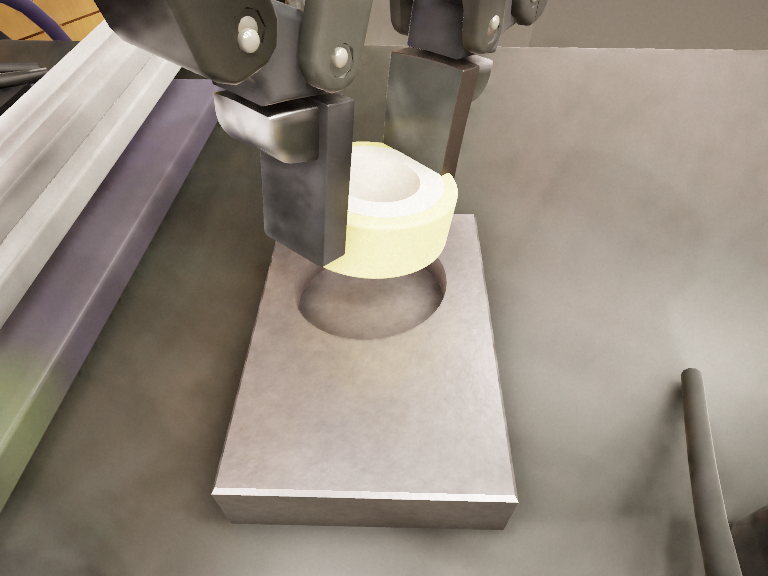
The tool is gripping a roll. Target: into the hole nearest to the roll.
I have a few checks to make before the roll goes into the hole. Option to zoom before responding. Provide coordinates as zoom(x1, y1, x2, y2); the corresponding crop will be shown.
zoom(250, 150, 500, 400)
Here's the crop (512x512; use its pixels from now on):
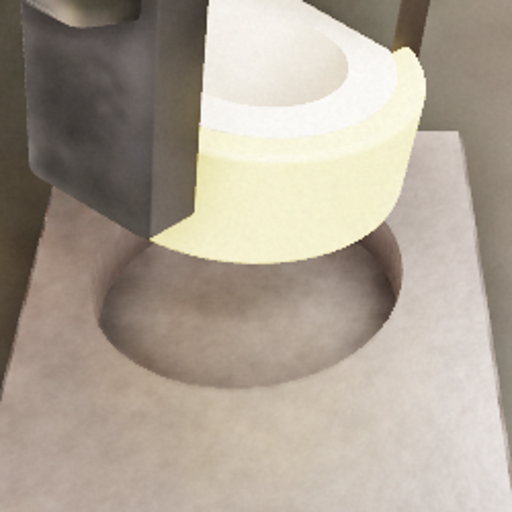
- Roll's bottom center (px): (245, 164)
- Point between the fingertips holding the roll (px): (245, 144)
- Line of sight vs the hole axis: 43°
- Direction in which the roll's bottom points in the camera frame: [-0.13, 0.71, 0.69]
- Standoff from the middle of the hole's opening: 1.6 cm
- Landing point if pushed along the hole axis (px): (247, 247)
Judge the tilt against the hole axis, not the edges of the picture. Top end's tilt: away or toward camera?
away
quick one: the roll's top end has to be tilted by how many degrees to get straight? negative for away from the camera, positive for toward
+3°
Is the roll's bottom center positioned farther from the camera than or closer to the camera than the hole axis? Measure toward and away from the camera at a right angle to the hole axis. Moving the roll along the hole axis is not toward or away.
Farther
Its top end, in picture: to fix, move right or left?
left
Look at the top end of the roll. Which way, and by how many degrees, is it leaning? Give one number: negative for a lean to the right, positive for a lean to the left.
-8°
